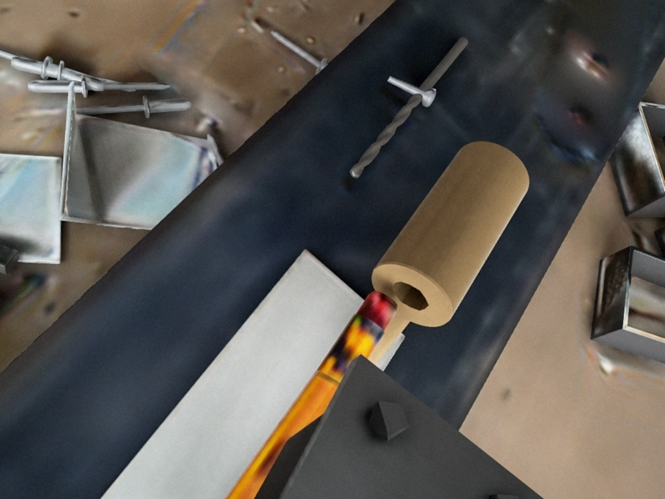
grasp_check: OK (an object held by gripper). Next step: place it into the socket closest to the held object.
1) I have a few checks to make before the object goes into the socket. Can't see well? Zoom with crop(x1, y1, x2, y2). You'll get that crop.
crop(310, 210, 480, 380)
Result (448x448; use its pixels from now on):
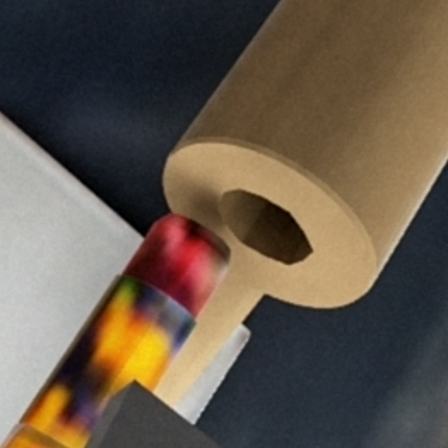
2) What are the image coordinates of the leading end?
(202, 233)
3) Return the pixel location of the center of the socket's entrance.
(264, 227)
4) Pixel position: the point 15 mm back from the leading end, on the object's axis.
(106, 371)
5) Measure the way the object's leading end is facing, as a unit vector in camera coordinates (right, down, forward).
[0.57, -0.77, 0.30]
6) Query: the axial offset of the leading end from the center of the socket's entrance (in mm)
3.1
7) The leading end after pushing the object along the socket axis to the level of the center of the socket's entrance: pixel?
(219, 207)
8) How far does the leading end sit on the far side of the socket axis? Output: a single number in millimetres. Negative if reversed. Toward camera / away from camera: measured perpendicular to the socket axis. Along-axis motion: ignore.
1.5
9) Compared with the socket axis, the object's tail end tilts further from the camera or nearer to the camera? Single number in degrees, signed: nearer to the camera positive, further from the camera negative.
-13
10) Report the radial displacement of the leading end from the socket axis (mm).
4.5
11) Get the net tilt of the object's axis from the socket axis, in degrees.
13
